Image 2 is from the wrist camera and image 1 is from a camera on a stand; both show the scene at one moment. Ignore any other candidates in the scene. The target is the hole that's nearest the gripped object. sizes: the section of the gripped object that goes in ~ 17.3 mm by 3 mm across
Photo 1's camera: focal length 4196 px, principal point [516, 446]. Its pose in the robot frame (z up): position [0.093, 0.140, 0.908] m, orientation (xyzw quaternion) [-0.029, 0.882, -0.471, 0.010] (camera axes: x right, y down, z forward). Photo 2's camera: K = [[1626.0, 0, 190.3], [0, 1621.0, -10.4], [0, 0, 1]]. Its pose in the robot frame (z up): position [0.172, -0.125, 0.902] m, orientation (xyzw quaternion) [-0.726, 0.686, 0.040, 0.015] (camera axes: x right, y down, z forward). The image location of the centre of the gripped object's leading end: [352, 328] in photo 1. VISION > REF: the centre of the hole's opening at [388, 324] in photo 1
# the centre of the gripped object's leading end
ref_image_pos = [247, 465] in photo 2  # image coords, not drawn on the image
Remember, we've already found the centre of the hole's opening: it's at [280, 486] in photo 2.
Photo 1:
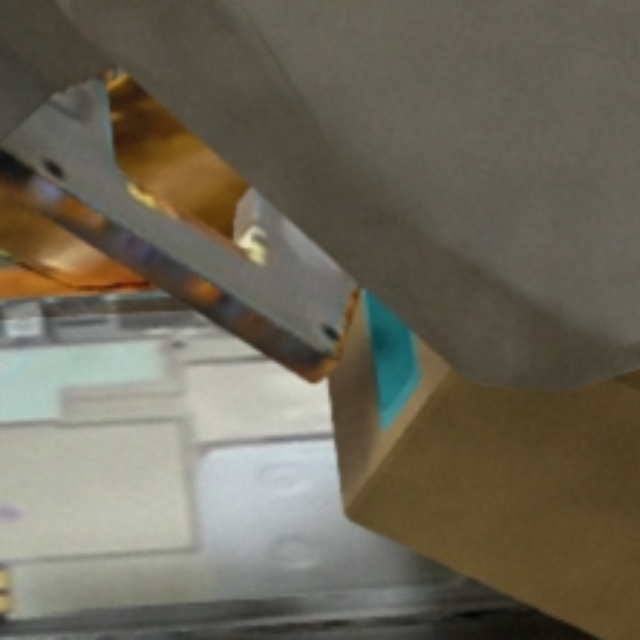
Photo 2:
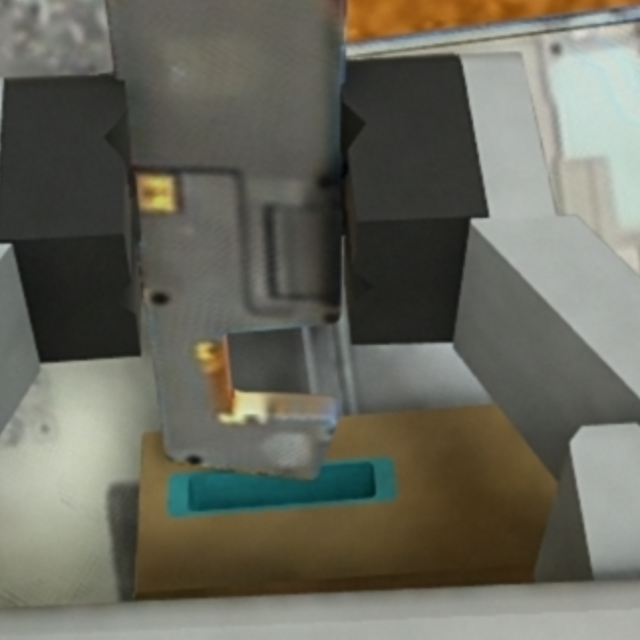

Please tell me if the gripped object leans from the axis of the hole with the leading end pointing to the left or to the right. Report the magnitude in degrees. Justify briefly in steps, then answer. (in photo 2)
Leading end at [247, 465]
50 mm back along its center line: [235, 96]
If it were straight, that would be at [175, 65]
The difference has a component of 54.3 px to the right
At about 12.42 px/mm, that's 54.3 / 12.42 = 4.4 mm
Its tail end leans asin(4.4 / 50) = 5° that way, so its leading end points to the left
=> left, 5°
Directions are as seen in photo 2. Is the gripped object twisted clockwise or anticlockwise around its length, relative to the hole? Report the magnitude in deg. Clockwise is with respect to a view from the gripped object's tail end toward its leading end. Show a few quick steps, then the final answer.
Across its leading end, its midline runs from [174, 461] to [320, 470]
Matched to the hole, that would run from [174, 467] to [320, 464]
So it's rolled about 5° clockwise
=> clockwise, 5°
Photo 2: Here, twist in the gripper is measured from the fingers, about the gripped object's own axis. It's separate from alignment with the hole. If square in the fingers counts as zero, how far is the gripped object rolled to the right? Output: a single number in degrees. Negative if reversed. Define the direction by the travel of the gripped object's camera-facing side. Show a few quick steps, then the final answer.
Across its leading end, its midline runs from [174, 461] to [320, 470]
Square in the fingers, that would run from [174, 468] to [320, 463]
So it's rolled about 7° to the left
=> -7
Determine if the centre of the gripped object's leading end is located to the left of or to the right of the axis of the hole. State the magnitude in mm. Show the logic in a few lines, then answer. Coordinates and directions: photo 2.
Leading end at [247, 465], hole at [280, 486]
Gap along the axis ≈ 3.4 mm
Pushed straight in, it lands at [251, 488]
Its miss has a component of 29.7 px to the left
Scale that way ≈ 10.01 px/mm
Offset = 29.7 / 10.01 = 3.0 mm
=> left, 3.0 mm
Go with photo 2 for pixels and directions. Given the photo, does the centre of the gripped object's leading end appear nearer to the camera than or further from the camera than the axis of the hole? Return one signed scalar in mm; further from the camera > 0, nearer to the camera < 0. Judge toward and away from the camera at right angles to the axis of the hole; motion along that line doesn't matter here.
0.4
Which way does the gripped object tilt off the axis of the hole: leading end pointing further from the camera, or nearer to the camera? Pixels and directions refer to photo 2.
further
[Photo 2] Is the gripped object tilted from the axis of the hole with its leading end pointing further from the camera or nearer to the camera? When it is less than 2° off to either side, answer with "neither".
further
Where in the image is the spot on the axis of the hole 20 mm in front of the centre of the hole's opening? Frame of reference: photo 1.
[157, 210]
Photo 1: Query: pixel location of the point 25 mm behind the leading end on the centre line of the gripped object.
[73, 144]
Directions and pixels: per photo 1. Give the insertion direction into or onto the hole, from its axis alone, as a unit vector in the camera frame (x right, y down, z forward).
[0.83, 0.40, 0.38]
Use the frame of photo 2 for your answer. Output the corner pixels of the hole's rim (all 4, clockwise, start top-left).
[188, 476], [373, 461], [376, 497], [187, 512]
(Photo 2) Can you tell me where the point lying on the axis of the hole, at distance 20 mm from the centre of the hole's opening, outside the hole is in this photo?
[258, 347]
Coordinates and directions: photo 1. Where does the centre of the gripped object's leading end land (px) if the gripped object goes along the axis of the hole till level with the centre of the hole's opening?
[391, 347]
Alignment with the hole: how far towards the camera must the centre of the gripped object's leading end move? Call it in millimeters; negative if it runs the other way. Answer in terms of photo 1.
-2.6
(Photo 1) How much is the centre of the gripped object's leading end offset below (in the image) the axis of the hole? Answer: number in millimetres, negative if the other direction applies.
1.4
